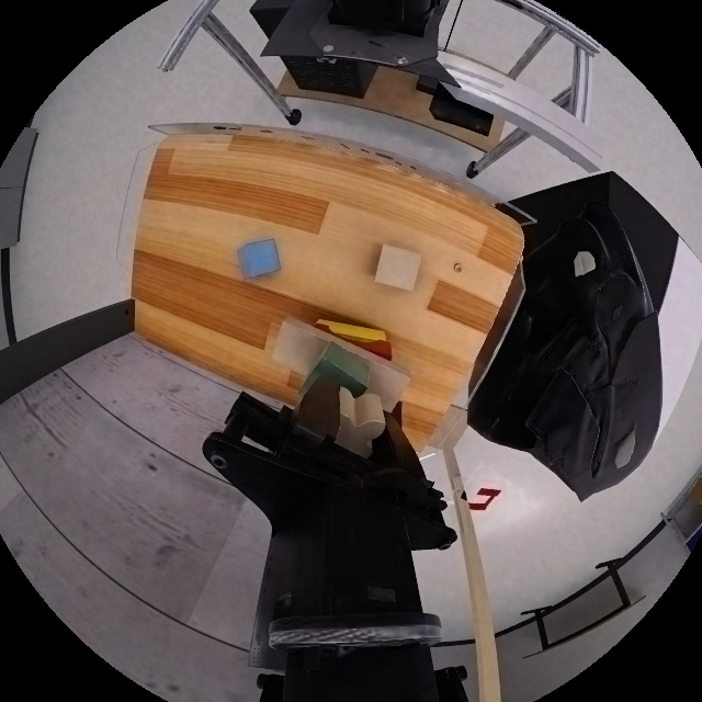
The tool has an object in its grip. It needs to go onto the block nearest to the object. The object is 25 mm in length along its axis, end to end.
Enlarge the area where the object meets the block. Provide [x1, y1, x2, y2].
[240, 310, 410, 480]
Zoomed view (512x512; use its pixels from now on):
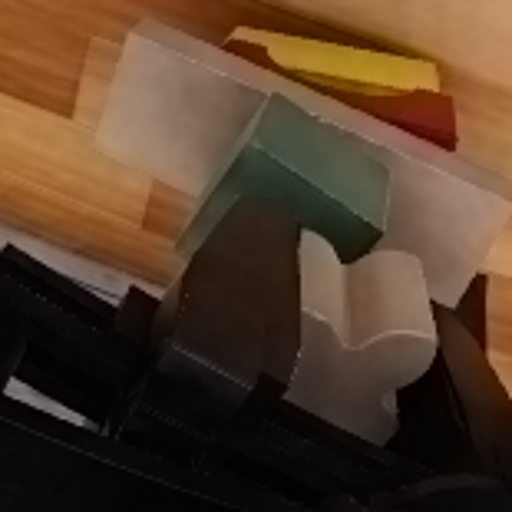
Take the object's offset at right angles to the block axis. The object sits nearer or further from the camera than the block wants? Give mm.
Further, 1.7 mm.
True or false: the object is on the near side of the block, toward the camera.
False
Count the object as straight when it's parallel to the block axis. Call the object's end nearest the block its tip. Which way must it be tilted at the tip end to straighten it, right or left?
right
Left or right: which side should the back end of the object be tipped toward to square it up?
Left
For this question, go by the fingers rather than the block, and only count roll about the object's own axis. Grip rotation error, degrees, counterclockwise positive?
+18.1°
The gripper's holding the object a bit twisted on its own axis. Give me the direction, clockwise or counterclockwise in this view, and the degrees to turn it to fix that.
Clockwise, 18.1°
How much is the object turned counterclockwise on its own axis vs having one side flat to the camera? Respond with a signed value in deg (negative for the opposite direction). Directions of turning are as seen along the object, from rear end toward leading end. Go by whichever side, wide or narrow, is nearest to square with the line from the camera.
-18.4
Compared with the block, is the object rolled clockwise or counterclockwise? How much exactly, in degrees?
18.0° counterclockwise
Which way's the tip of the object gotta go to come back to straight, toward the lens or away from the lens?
Toward
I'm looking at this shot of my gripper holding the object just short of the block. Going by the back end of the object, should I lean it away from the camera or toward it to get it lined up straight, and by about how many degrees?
Away from the camera, 2.4°
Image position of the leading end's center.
(331, 298)
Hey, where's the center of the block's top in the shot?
(274, 247)
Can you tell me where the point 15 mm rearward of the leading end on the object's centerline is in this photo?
(333, 349)
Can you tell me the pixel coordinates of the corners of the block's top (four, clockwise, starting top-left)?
(250, 142), (387, 234), (297, 339), (169, 257)
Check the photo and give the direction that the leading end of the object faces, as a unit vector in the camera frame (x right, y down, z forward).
[-0.02, -0.34, 0.94]
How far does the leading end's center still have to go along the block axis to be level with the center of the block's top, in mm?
8.6 mm
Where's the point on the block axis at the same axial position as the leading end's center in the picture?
(266, 271)
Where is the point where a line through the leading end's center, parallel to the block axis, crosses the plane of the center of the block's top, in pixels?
(337, 272)
